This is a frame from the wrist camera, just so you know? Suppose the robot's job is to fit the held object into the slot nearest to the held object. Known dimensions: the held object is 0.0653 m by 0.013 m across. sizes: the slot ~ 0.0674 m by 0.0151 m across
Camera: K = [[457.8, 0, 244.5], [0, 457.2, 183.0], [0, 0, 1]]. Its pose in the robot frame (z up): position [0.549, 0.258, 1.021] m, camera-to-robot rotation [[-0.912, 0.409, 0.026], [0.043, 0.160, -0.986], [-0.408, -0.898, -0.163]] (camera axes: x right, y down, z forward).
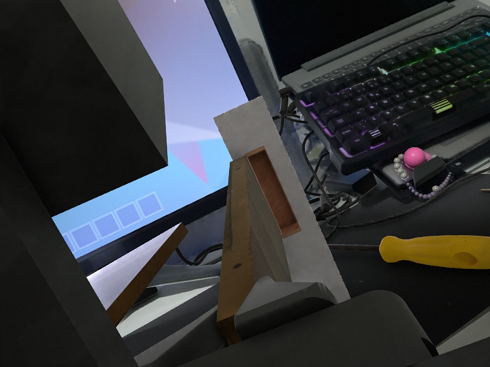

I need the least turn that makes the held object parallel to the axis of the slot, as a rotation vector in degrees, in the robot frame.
[6, 0, 1]

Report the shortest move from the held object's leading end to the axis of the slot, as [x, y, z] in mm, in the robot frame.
[-13.2, 0.7, -4.6]

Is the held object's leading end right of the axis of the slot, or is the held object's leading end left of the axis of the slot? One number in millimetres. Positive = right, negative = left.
-14

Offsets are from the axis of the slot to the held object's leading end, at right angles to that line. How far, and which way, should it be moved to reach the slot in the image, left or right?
14 mm right

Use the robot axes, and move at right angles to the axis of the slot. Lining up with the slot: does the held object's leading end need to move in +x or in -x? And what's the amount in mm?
-x, 13 mm

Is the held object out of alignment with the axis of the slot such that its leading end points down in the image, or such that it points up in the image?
up

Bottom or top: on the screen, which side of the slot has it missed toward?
bottom

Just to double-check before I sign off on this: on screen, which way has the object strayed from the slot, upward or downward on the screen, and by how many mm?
Downward, 1 mm

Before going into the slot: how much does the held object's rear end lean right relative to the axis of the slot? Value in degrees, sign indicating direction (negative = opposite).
1

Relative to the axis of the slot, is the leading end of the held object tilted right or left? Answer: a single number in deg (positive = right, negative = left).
-1

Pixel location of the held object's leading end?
[255, 197]

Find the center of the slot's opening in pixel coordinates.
[273, 193]

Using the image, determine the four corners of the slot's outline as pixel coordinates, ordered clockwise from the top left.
[246, 157], [264, 149], [299, 227], [281, 235]

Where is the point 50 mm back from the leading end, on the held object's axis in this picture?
[258, 220]

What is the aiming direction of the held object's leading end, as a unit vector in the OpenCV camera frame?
[-0.01, -0.28, 0.96]

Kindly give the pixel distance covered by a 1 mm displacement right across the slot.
1.3

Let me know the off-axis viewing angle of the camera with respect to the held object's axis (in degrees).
18 degrees

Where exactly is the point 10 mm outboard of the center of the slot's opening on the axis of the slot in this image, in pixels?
[274, 195]

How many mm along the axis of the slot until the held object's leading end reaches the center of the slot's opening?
Unclear when looking along the axis: about 3 to 40 mm. A side view would help.

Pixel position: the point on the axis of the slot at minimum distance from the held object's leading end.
[274, 195]

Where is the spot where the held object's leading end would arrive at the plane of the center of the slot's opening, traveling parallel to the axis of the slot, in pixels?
[255, 194]
